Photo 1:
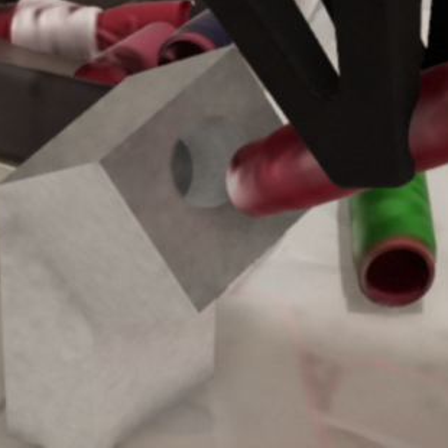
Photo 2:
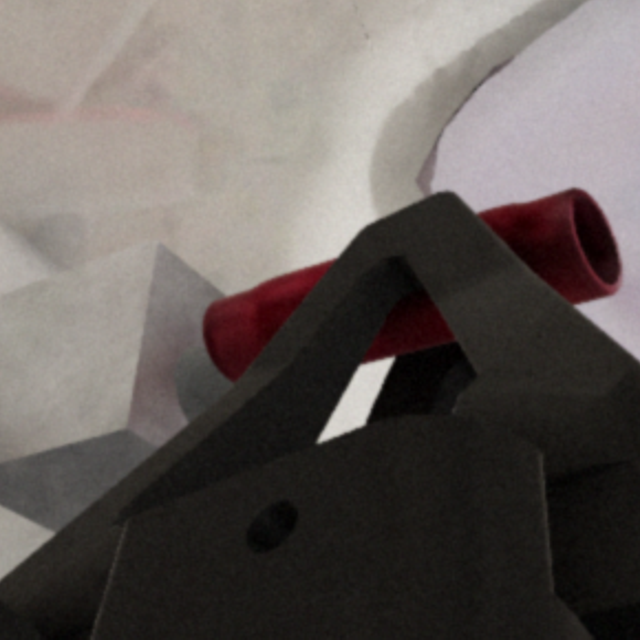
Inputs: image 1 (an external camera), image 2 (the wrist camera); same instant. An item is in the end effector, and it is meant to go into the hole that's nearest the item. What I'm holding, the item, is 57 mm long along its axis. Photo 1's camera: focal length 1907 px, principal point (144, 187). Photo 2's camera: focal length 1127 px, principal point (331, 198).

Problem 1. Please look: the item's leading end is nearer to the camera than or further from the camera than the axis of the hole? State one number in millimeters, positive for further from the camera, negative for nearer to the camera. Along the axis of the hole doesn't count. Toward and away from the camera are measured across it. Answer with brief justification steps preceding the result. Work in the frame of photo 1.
Photo 1: leading end at (259, 179), hole at (211, 161)
Photo 2: leading end at (235, 343), hole at (212, 397)
Let g be the gap along the axis, d the offset away from photo 1's camera, and s the offset downward in photo 1
s ≈ 4.5 mm
In photo 1 it looks 7.1 mm out along the axis: 0.58 g + 0.81 d - 0.01 s = 7.1
In photo 2 it looks 5.2 mm out along the axis: 0.82 g - 0.29 d + 0.49 s = 5.2
Solving: g = 5.4 mm, d = 5.0 mm
Answer: 5.0
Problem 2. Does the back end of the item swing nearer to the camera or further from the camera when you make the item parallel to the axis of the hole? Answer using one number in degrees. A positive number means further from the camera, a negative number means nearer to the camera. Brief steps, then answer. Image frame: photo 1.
If it were straight, the item would be seen about 37° from end-on
It's seen about 39° from end-on
Its back end leans 39 - 37 = 2° further from the camera, so its leading end points nearer to the camera
Answer: -2
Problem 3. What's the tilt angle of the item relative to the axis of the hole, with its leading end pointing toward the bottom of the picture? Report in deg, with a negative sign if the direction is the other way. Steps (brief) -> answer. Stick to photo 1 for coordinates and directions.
Leading end at (259, 179)
30 mm back along its center line: (378, 136)
If it were straight, that would be at (377, 156)
The difference has a component of 18.6 px toward the top of the picture
At about 6.65 px/mm, that's 18.6 / 6.65 = 2.8 mm
Its back end leans asin(2.8 / 30) = 5° that way, so its leading end points toward the bottom of the picture
Answer: 5
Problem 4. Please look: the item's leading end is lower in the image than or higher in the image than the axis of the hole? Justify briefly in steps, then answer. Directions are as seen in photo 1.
Leading end at (259, 179), hole at (211, 161)
Gap along the axis ≈ 5.4 mm
Pushed straight in, it lands at (240, 183)
Its miss has a component of 27.5 px toward the bottom of the picture
Scale that way ≈ 6.06 px/mm
Offset = 27.5 / 6.06 = 4.5 mm
Answer: Lower
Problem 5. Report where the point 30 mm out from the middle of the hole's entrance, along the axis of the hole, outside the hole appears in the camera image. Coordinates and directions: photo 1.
(323, 136)
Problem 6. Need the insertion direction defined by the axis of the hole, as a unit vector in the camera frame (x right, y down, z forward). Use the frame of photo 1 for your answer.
[-0.54, 0.11, 0.84]
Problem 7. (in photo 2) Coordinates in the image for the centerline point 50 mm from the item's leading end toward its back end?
(542, 256)
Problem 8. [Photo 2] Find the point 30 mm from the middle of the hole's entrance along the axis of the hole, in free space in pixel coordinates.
(389, 347)
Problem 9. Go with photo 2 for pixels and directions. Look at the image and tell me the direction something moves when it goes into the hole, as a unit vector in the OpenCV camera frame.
[-0.85, 0.30, 0.44]
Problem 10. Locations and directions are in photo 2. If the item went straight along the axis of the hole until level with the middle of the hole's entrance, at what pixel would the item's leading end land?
(206, 352)
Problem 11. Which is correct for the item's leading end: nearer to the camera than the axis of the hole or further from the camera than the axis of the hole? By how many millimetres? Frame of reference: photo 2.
Further, 1.6 mm
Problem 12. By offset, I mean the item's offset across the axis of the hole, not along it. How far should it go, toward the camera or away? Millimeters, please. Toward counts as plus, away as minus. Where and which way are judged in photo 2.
+1.6 mm
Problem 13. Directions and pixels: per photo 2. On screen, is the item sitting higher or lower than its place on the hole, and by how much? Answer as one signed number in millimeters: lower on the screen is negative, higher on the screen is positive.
+6.6 mm
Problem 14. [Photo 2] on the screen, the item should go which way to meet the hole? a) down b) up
a
